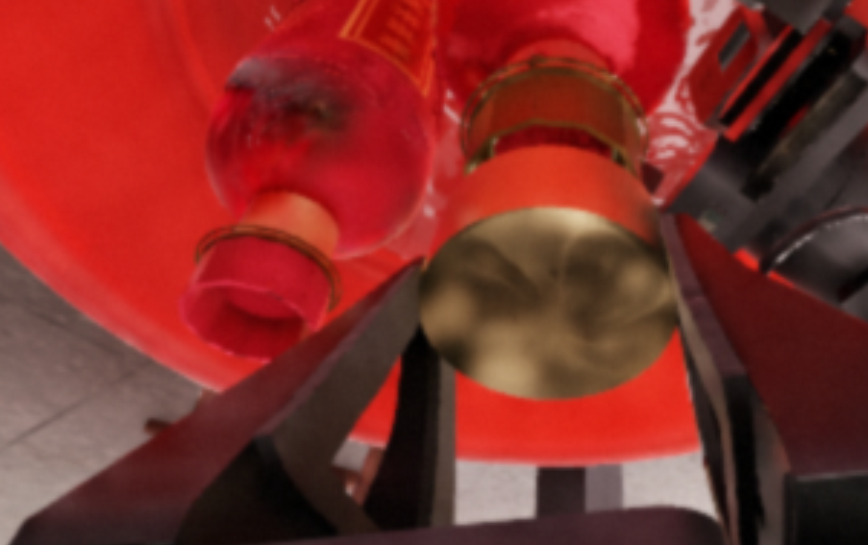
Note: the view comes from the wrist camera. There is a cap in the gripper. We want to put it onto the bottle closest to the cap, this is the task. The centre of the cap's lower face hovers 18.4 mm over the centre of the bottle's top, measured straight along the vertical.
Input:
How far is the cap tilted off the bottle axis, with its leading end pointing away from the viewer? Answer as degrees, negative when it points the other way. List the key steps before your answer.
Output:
If it were straight, the cap would be seen about 46° from end-on
It's seen about 37° from end-on
Its rear end leans 46 - 37 = 9° toward the viewer, so its leading end points away from the viewer
So: 9

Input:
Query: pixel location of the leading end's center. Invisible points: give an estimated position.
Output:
(550, 244)

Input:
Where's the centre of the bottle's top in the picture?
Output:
(550, 194)

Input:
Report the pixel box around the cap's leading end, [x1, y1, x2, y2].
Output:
[439, 144, 663, 325]

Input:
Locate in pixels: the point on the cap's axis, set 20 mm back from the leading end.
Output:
(548, 308)

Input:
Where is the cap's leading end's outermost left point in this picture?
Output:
(438, 239)

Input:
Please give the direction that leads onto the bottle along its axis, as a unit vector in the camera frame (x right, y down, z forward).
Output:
[0.04, -0.72, 0.69]

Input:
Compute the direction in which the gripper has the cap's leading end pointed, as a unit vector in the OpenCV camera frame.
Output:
[0.03, -0.61, 0.79]

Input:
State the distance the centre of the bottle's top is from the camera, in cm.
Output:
15.1 cm

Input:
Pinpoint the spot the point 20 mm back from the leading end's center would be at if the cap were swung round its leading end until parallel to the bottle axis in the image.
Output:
(547, 319)

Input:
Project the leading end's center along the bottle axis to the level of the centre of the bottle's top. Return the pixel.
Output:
(553, 187)

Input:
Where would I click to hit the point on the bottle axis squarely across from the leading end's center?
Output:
(547, 251)
